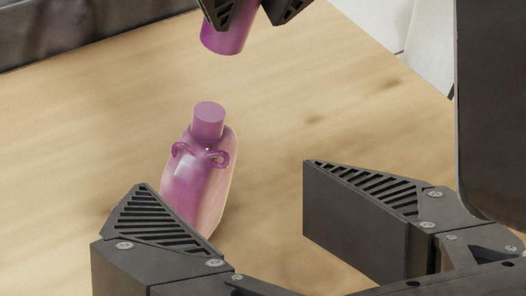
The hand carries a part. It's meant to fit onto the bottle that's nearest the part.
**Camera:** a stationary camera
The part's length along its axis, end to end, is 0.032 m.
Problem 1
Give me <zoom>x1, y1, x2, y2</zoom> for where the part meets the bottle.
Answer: <zoom>150, 20, 290, 160</zoom>
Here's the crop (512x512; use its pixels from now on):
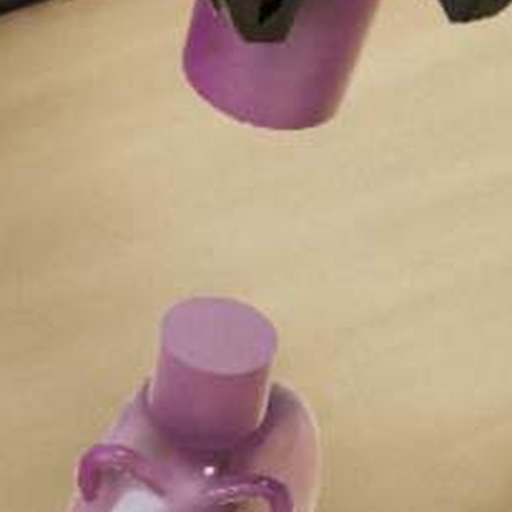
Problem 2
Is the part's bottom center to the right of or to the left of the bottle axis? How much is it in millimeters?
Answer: left, 0.2 mm
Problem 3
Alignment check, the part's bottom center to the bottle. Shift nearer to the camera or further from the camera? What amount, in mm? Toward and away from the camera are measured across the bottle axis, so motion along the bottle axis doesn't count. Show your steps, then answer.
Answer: Bottom at [262, 81], bottle at [219, 334]
Gap along the axis ≈ 31.4 mm
Pushed straight on, it lands at [215, 344]
Its miss has a component of 10.5 px nearer to the camera
Scale that way ≈ 6.64 px/mm
Offset = 10.5 / 6.64 = 1.6 mm
Answer: further, 1.6 mm
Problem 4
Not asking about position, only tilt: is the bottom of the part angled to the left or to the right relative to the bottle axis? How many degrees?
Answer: left, 6 degrees
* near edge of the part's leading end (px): [253, 131]
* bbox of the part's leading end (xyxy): [180, 28, 344, 135]
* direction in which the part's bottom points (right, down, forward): [-0.27, 0.71, 0.65]
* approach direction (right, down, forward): [-0.17, 0.74, 0.66]
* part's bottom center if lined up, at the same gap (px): [266, 71]
